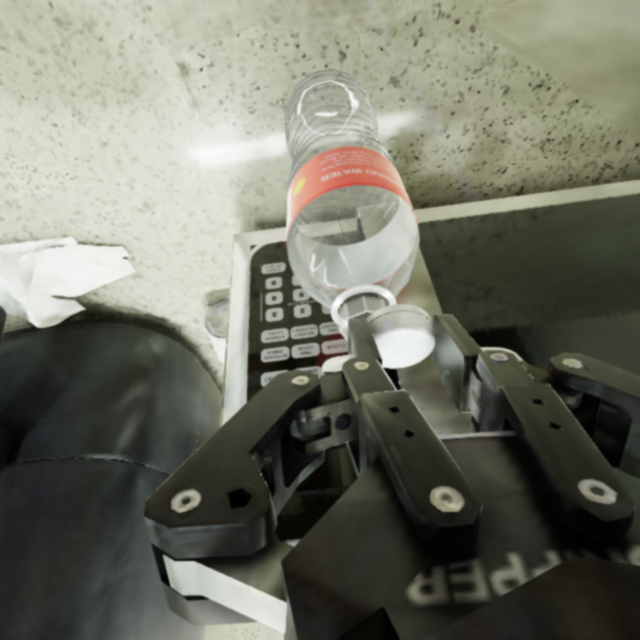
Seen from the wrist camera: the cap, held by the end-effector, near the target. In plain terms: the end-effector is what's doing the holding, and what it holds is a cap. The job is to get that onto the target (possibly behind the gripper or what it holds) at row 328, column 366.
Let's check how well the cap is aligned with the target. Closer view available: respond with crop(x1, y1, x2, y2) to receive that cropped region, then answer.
crop(290, 170, 510, 390)
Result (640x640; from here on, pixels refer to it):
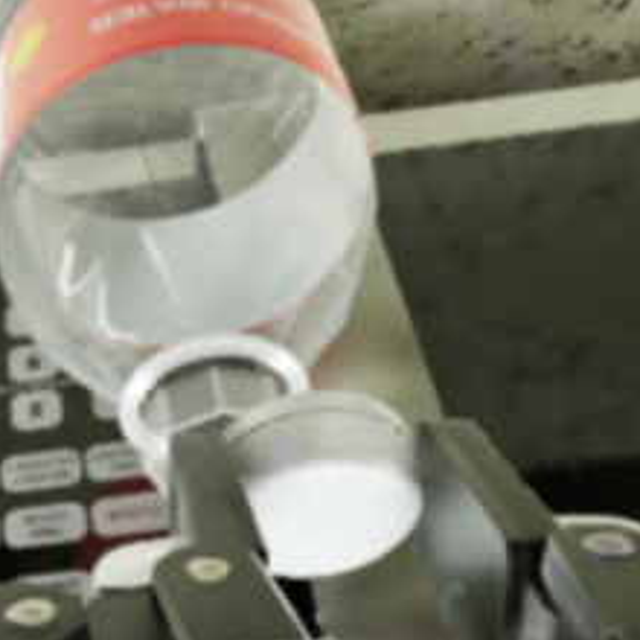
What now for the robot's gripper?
Move the cap 11.7 mm left and 3.1 mm farther from the camera. Then slide it straight on.
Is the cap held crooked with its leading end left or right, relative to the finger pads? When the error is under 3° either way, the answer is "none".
none
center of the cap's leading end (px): [306, 455]
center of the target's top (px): [222, 459]
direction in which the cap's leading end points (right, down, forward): [-0.06, -0.77, 0.64]
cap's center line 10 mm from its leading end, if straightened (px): [321, 513]
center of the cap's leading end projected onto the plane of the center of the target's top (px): [300, 429]
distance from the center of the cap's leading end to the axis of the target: 12.1 mm
